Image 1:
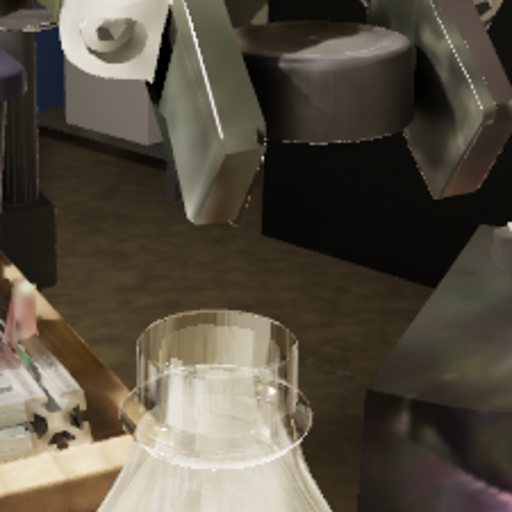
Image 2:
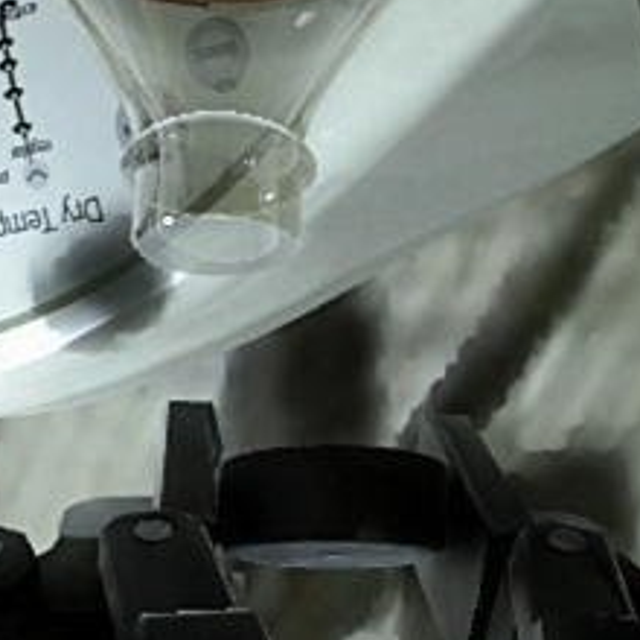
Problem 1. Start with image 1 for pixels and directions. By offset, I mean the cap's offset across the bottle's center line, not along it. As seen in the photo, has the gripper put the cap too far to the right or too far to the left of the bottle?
It has put it too far to the right.
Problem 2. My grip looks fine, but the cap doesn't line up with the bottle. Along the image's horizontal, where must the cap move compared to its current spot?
To the left of it.
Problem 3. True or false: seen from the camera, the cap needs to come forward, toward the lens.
True
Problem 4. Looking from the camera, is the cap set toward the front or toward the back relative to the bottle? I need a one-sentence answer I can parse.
It is set toward the back.
